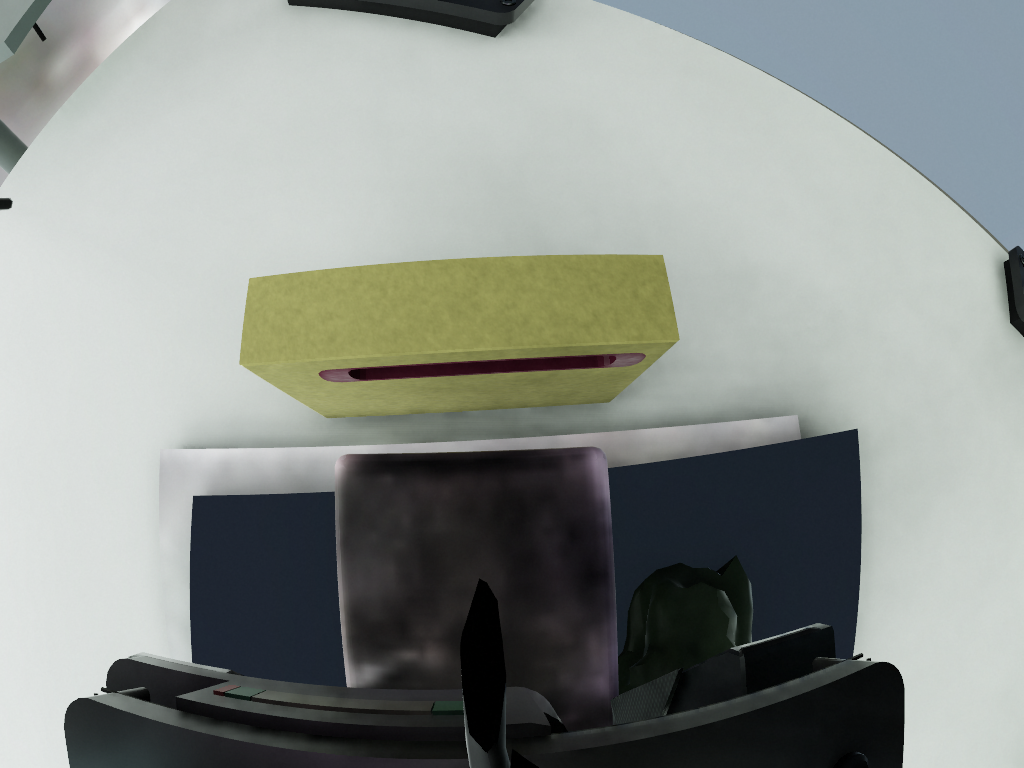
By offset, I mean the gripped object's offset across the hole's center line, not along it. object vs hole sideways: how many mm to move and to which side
4.9 mm, right
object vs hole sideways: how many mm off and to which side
4.9 mm, left
